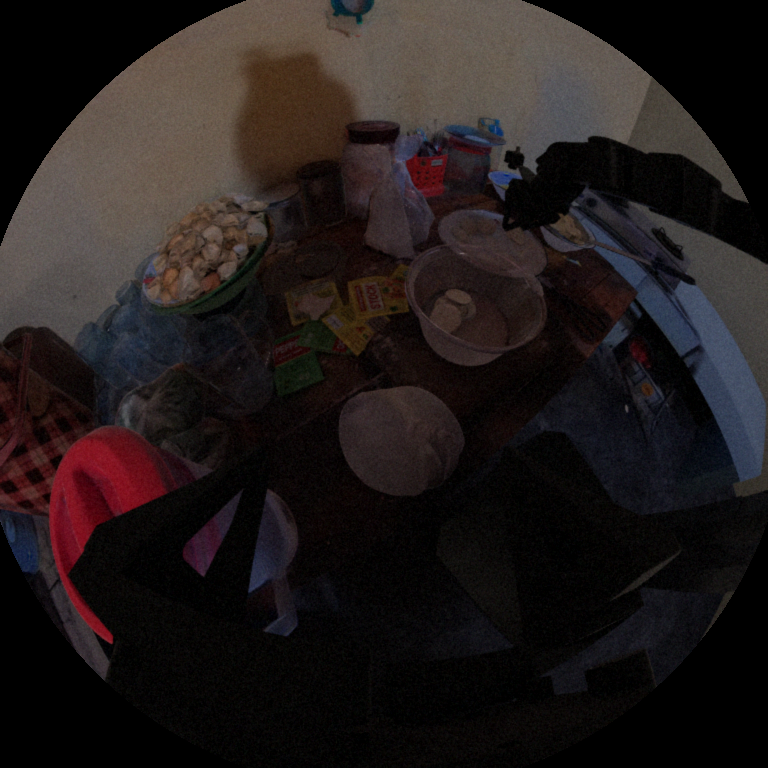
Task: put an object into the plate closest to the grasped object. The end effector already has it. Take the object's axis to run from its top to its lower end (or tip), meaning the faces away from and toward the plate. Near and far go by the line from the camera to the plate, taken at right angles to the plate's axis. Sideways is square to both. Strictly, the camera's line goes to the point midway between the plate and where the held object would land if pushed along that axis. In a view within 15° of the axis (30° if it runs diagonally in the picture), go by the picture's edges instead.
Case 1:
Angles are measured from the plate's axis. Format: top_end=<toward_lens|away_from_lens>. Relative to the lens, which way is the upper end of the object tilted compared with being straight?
top_end=toward_lens
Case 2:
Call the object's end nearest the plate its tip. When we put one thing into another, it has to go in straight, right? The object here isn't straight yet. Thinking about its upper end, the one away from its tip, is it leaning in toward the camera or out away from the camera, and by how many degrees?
In toward the camera, 14 degrees.
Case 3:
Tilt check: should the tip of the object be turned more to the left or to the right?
right
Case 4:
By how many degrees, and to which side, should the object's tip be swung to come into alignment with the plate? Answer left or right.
13 degrees, right
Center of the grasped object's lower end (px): [513, 232]
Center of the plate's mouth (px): [497, 240]
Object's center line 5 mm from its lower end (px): [515, 231]
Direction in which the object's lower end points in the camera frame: [-0.10, 0.12, 0.99]
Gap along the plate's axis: 29 mm
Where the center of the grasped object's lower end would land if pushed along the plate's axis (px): [509, 244]
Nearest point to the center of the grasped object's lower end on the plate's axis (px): [501, 228]
